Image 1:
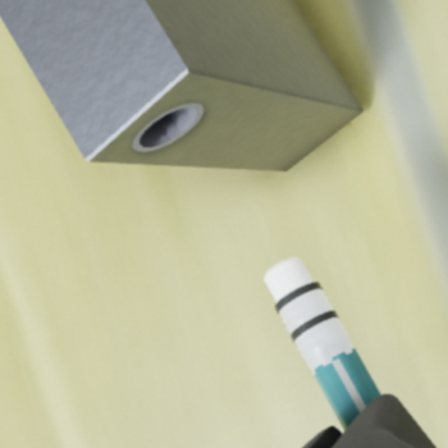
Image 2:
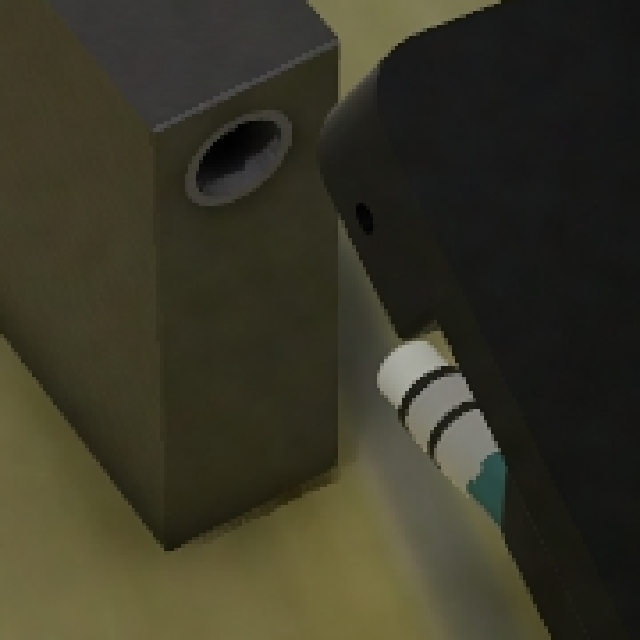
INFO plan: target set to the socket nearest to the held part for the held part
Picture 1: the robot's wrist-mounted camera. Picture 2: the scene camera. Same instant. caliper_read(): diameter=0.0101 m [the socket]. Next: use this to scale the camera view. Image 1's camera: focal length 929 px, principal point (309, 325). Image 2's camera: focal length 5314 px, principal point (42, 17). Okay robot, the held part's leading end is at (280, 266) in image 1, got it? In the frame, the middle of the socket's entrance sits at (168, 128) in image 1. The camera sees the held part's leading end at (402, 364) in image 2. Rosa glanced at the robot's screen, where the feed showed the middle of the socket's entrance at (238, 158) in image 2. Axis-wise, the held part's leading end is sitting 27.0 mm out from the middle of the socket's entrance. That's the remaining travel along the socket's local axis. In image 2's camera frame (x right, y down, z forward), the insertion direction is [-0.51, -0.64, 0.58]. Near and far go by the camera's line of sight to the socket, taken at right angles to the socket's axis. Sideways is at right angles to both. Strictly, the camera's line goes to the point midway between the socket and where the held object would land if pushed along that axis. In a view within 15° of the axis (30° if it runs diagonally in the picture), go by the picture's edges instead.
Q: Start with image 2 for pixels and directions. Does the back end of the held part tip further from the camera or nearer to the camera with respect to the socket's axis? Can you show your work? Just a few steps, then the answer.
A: Leading end at (402, 364)
10 mm back along its center line: (459, 428)
If it were straight, that would be at (459, 434)
The difference has a component of 4.1 px nearer to the camera
At about 5.12 px/mm, that's 4.1 / 5.12 = 0.8 mm
Its back end leans asin(0.8 / 10) = 5° that way, so its leading end points further from the camera
Answer: Nearer

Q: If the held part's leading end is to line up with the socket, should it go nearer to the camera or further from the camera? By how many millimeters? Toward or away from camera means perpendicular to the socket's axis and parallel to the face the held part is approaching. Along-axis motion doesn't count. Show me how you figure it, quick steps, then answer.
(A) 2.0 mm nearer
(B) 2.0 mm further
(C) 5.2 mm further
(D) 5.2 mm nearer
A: Image 2: leading end at (402, 364), socket at (238, 158)
Image 1: leading end at (280, 266), socket at (168, 128)
Let g be the gap along the axis, d the offset away from image 2's camera, and s the offset to the right in image 2
s ≈ -0.3 mm
In image 2 it looks 25.5 mm out along the axis: 0.84 g + 0.54 d = 25.5
In image 1 it looks 3.7 mm across the axis (right is positive): 0.75 d + 0.66 s = 3.7
Solving: g = 27.0 mm, d = 5.2 mm
Answer: D
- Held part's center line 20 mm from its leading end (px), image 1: (343, 378)
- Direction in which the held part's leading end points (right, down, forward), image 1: [-0.48, -0.86, 0.18]
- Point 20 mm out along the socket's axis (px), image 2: (348, 292)
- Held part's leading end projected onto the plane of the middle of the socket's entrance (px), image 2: (254, 182)
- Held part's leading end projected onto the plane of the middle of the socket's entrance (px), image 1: (193, 123)

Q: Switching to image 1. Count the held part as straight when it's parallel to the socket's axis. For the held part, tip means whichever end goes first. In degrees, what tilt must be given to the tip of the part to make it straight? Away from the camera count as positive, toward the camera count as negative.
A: -4°

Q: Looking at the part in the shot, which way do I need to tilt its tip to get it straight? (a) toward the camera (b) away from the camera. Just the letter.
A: a

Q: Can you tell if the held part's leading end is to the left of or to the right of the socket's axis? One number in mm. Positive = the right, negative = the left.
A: 3.7

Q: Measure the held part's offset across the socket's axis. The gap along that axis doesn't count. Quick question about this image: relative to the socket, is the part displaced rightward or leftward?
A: It's displaced rightward.
